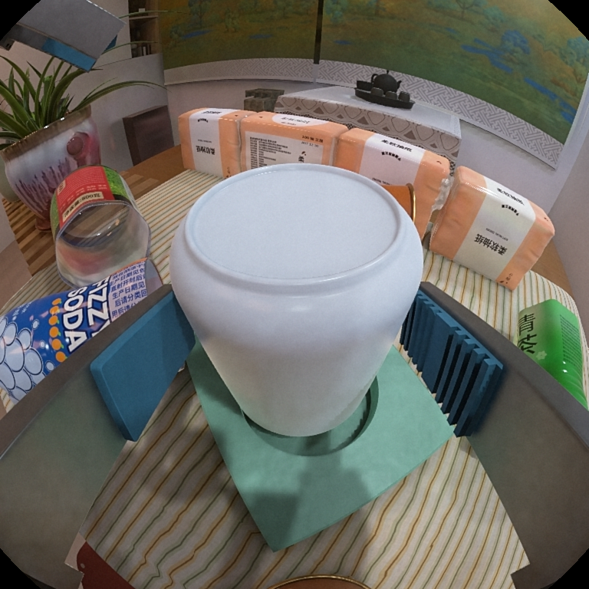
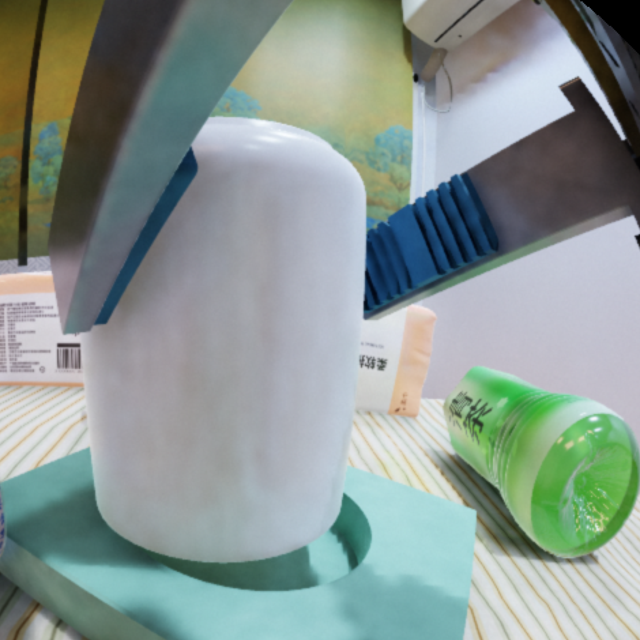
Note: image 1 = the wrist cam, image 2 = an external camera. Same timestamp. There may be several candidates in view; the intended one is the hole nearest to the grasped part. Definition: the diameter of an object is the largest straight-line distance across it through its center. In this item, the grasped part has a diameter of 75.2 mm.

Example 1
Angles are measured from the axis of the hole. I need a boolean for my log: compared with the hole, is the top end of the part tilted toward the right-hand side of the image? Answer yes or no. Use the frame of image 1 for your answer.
no
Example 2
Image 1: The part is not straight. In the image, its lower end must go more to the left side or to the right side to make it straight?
left
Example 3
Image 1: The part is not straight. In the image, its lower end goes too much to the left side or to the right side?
right
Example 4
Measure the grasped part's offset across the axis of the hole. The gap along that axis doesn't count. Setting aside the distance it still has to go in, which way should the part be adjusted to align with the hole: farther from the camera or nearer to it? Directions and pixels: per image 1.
Nearer
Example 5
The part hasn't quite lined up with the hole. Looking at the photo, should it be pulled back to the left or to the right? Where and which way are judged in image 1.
It should be pulled back to the right.
